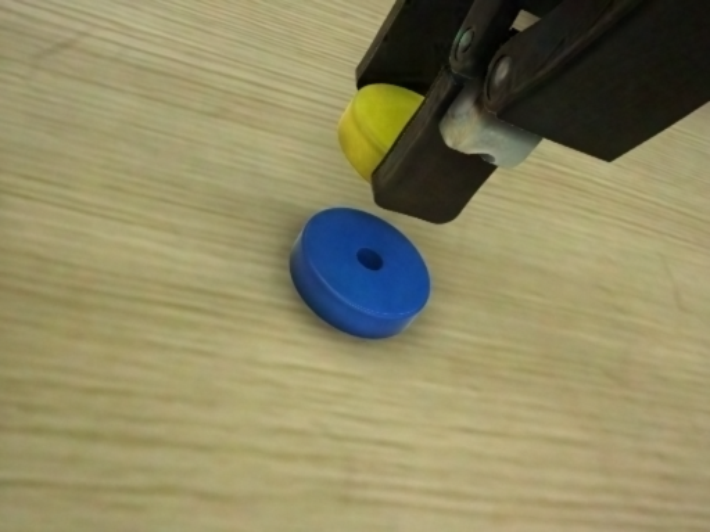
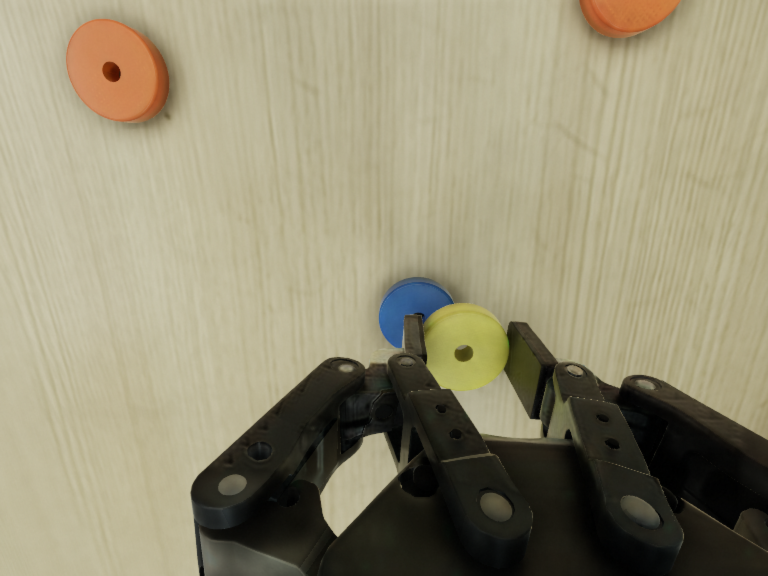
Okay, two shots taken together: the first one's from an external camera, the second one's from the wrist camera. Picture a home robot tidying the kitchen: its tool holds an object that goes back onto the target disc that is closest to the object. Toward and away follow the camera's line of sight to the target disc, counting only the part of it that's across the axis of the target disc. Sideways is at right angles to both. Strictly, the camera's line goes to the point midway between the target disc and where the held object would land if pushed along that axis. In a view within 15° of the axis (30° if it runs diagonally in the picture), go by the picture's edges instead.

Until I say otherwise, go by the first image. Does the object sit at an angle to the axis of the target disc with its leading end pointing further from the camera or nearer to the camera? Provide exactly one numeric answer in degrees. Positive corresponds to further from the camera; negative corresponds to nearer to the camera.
-1.4

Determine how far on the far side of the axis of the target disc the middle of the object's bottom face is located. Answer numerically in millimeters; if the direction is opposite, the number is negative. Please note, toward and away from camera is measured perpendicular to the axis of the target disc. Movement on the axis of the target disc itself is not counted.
15.2

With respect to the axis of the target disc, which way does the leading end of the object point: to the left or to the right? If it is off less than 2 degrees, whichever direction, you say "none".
none
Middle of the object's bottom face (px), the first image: (399, 160)
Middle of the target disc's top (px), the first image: (369, 258)
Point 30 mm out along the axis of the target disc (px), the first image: (427, 176)
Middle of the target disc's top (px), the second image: (417, 319)
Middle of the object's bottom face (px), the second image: (460, 341)
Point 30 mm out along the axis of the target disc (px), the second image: (421, 349)
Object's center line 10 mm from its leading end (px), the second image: (464, 353)
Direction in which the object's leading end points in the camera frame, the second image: [0.01, -0.34, 0.94]
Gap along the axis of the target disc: 20.0 mm
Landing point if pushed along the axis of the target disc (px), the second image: (453, 322)
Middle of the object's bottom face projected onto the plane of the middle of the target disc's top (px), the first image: (364, 213)

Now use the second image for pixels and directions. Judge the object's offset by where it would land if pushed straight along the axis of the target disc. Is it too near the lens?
No

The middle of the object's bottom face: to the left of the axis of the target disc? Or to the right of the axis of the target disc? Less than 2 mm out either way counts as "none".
Right

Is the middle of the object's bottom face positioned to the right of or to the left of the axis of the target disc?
Right
